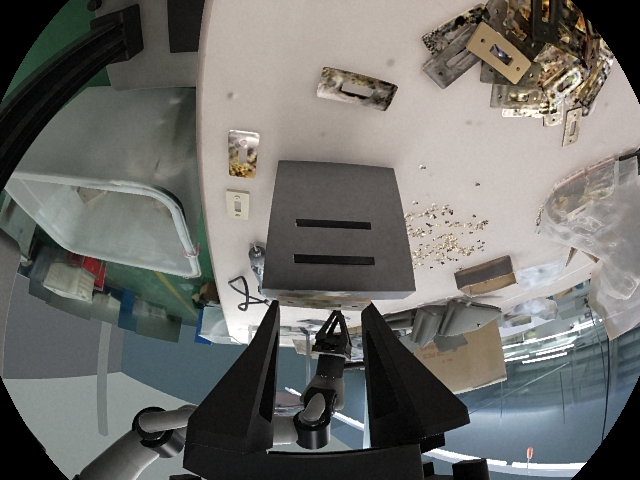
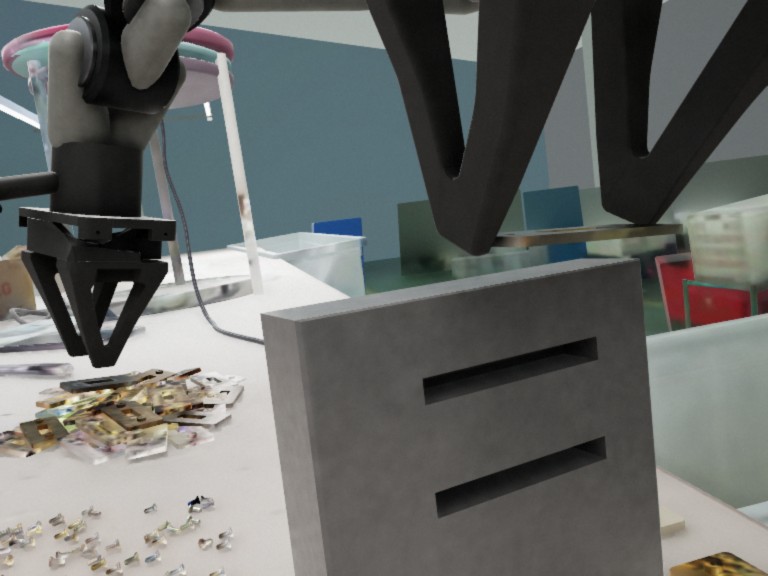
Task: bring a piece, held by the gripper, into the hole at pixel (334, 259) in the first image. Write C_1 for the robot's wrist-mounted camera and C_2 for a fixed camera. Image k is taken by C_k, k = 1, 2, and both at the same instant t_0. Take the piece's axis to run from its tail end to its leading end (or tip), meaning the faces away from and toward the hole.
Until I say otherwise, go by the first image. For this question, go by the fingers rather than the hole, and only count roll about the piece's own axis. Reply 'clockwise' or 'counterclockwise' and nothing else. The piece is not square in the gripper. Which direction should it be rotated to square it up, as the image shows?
counterclockwise
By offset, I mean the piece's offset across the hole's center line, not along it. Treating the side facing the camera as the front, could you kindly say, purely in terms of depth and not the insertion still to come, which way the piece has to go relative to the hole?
Toward the back
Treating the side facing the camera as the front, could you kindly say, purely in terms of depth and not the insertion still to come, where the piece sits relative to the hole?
In front of it
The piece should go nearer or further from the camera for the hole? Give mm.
Further, 31 mm.
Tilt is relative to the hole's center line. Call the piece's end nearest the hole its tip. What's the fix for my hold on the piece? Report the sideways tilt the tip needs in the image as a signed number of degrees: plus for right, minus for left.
-2°
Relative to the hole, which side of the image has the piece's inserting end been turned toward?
Right
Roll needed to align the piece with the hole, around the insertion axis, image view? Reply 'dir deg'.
ccw 3
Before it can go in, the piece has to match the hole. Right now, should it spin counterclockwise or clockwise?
counterclockwise
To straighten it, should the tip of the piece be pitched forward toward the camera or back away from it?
The tip should be pitched back away from the camera.
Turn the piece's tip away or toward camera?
away
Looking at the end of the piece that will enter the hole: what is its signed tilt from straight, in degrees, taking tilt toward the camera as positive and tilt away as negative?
2°
